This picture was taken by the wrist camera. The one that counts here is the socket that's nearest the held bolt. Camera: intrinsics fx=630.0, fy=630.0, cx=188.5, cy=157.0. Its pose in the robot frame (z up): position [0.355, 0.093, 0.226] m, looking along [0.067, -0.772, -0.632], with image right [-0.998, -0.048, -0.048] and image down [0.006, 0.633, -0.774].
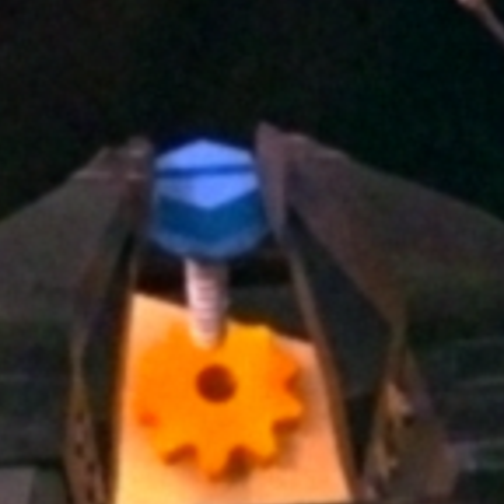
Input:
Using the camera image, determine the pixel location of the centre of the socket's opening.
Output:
(217, 383)
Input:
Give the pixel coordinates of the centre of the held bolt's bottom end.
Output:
(209, 336)
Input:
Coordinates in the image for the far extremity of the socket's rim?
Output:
(216, 364)
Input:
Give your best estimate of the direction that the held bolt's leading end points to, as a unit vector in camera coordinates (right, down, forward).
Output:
[0.03, 0.82, 0.57]
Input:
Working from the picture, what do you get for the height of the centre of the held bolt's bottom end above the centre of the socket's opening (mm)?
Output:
25.1
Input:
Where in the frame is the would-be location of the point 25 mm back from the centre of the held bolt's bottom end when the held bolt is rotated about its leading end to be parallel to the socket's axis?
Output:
(206, 280)
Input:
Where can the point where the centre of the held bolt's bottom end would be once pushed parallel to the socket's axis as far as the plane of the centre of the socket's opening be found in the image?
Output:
(211, 383)
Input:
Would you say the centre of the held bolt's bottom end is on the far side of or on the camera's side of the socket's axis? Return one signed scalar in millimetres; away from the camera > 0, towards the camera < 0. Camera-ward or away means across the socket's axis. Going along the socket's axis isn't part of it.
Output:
-0.1
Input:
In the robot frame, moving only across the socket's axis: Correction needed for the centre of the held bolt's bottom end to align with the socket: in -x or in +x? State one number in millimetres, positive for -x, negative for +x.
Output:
1.9
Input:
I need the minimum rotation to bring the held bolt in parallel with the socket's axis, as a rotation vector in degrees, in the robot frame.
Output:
[-5, 1, 0]
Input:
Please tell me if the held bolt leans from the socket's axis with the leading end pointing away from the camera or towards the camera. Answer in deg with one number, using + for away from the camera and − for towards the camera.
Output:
-5
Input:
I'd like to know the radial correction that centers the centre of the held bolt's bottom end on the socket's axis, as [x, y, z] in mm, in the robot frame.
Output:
[-1.9, -0.2, 0.0]
